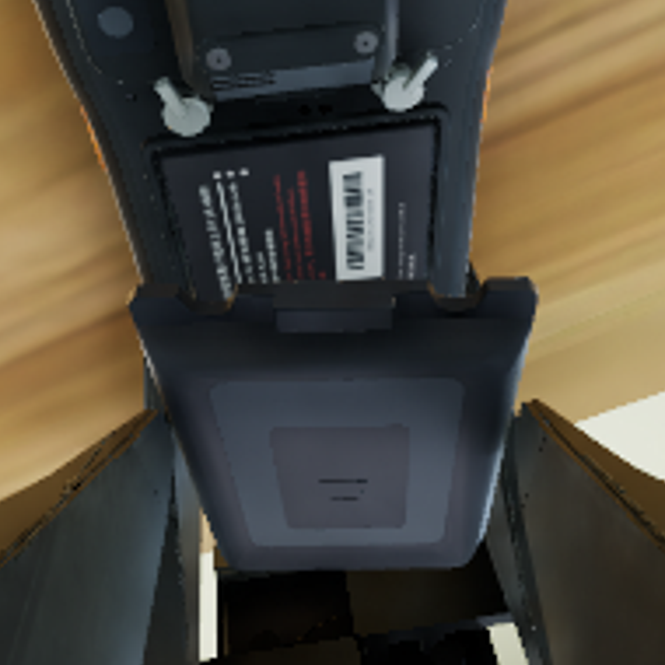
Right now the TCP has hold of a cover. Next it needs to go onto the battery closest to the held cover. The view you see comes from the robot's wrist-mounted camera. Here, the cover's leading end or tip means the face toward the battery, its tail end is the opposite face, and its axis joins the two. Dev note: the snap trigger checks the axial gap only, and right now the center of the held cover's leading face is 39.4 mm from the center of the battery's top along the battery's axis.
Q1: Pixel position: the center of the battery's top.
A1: (313, 280)
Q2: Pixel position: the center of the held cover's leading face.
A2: (343, 441)
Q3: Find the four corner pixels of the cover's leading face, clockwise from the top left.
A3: (123, 283), (542, 274), (481, 540), (218, 545)
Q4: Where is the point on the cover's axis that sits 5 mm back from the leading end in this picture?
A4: (343, 464)
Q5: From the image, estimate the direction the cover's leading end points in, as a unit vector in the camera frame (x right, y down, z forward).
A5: [-0.01, -0.83, 0.55]
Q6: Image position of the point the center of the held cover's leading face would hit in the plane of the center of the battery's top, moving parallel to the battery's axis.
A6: (315, 280)
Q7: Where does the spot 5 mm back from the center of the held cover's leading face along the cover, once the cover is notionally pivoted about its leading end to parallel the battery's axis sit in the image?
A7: (347, 464)
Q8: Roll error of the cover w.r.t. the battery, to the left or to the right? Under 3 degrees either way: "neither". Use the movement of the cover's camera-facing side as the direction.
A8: neither
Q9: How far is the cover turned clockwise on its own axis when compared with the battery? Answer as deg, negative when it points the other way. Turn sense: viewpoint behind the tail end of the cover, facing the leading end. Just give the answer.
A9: 0
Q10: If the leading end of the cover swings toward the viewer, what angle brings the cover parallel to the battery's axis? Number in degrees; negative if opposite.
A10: 1
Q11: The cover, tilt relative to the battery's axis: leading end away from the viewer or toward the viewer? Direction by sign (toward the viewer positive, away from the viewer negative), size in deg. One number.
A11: -1
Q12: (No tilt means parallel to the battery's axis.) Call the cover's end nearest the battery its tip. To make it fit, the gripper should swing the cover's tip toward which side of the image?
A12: Left
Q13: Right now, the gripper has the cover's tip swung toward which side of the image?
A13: Right
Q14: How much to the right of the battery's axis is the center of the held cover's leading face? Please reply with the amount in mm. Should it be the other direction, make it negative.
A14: 0.4
